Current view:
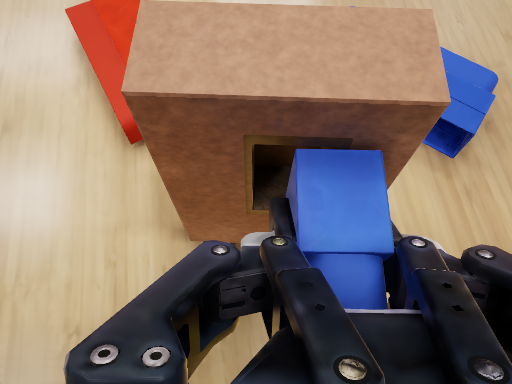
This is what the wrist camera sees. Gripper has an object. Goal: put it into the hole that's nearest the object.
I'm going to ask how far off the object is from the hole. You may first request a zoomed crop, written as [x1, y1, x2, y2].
[170, 50, 480, 360]
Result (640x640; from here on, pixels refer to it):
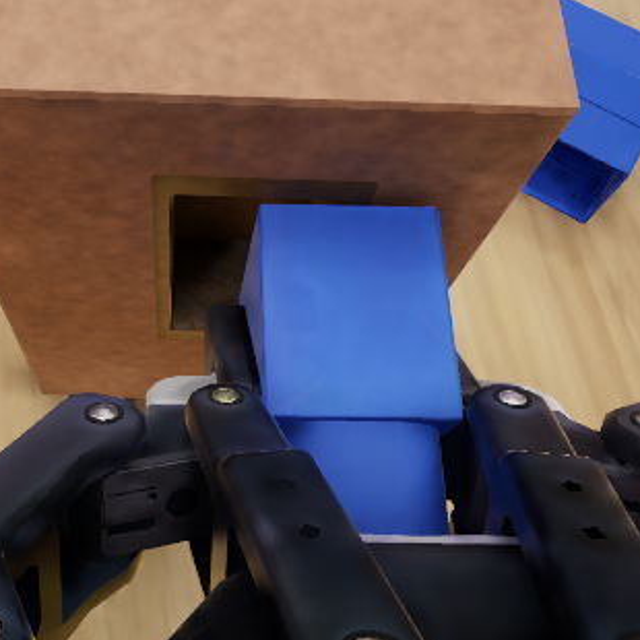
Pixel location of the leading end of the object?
(318, 280)
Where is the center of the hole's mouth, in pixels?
(246, 276)
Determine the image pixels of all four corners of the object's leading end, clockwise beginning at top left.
(259, 202), (439, 206), (360, 335), (231, 332)
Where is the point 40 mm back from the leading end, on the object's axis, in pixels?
(329, 473)
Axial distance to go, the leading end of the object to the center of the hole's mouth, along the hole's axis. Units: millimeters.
1.5 mm
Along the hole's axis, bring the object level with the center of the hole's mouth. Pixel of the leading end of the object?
(318, 273)
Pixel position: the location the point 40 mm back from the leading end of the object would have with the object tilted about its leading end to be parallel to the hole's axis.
(325, 472)
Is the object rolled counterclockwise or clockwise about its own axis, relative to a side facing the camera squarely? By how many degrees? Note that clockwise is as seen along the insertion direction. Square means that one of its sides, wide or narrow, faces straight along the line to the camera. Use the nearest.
Clockwise, 11°
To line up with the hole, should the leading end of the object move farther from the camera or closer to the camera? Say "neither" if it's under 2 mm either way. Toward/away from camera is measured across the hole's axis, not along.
neither
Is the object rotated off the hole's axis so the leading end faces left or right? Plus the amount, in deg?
Left, 1°
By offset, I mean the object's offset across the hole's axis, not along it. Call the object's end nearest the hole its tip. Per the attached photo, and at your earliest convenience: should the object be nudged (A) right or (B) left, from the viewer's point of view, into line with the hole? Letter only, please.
B
